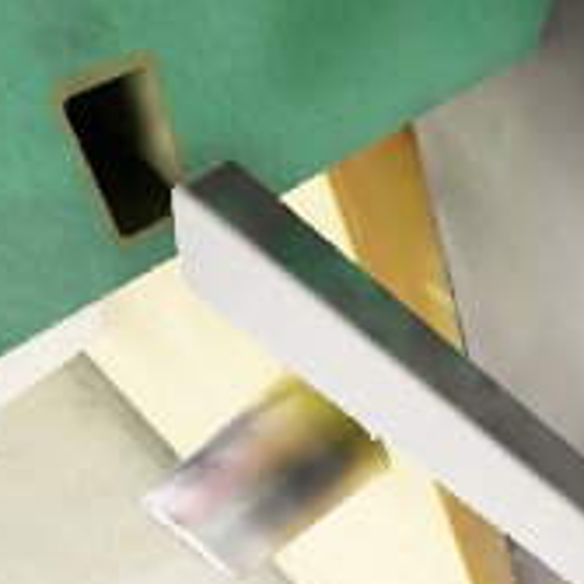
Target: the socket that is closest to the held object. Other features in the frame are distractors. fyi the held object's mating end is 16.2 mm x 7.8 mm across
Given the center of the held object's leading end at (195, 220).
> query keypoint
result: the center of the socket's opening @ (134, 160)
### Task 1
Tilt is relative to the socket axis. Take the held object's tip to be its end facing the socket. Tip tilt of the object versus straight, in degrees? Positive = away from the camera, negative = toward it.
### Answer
-3°
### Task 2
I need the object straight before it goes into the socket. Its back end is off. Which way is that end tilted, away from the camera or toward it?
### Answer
Away from the camera.
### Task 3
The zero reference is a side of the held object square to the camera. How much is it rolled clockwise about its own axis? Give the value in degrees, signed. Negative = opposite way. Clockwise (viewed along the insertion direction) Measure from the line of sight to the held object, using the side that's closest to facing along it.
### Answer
32
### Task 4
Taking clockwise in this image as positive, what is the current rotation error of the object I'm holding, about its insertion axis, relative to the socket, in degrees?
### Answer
+6°
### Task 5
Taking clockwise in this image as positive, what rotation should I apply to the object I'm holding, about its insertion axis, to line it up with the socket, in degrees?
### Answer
-6°
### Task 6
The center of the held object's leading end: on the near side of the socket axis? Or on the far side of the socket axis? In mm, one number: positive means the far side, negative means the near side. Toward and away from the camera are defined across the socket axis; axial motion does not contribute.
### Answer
1.6
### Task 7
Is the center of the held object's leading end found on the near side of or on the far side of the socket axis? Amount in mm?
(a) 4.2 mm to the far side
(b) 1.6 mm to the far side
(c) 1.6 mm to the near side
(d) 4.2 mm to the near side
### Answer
b
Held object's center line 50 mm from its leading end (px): (554, 508)
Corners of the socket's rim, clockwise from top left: (59, 100), (149, 63), (189, 204), (122, 240)
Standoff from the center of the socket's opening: 6.6 mm
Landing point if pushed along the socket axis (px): (142, 171)
